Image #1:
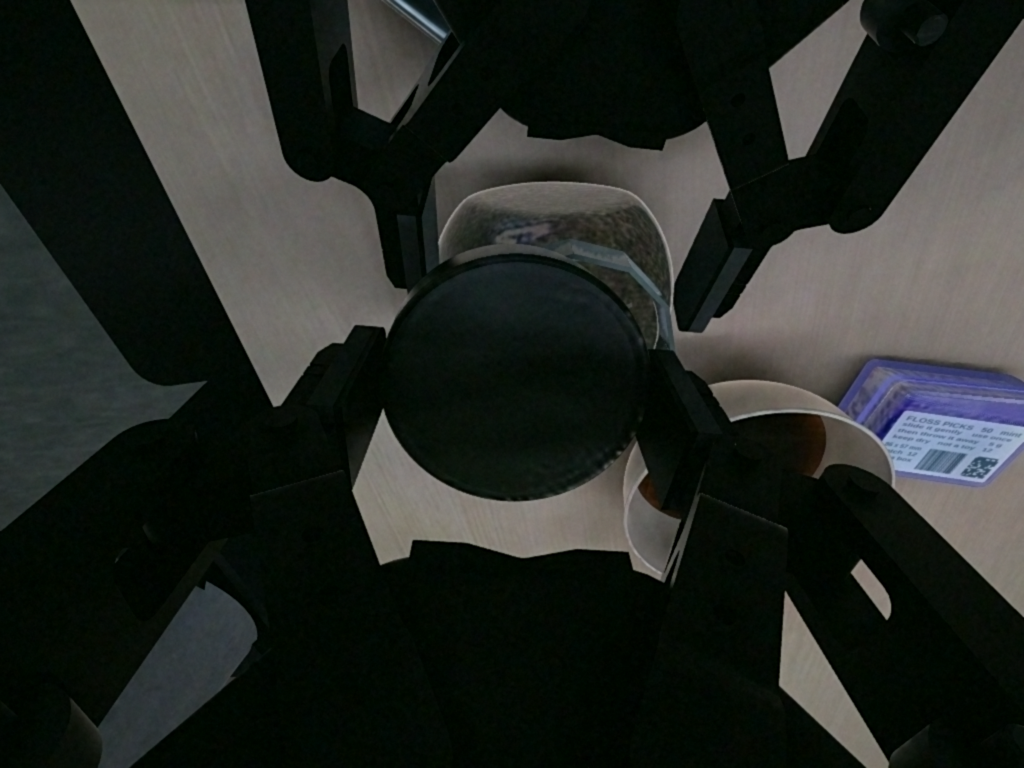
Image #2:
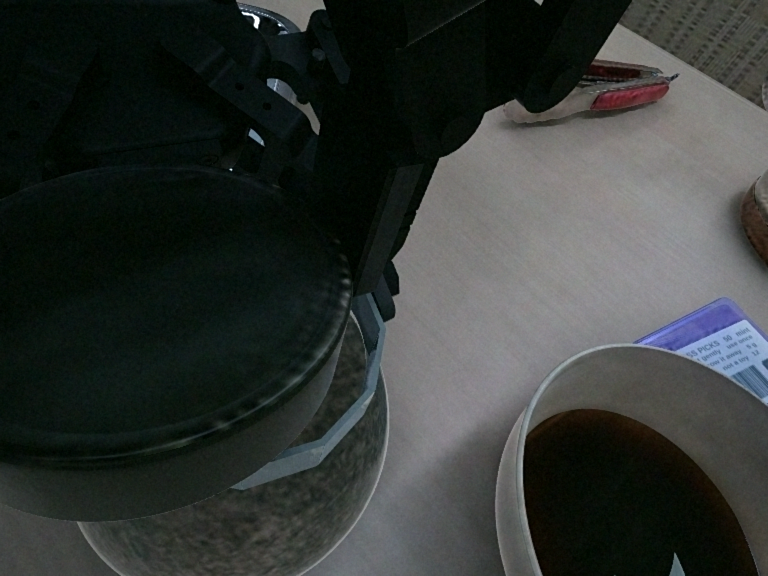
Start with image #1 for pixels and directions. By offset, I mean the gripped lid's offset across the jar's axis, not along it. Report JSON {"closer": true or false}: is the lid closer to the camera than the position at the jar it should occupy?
{"closer": true}
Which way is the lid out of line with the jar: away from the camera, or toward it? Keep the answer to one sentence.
It is out of line toward the camera.
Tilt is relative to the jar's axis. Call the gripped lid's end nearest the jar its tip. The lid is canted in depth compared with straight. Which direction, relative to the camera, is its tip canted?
Away from the camera
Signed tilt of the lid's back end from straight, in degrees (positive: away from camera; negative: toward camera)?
-9°
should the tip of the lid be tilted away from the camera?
no
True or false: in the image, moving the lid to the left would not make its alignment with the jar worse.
False
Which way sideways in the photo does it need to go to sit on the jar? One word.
right
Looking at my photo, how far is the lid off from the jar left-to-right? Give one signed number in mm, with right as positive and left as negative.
-17.3 mm
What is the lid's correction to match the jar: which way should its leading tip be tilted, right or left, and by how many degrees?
Right, 3 degrees
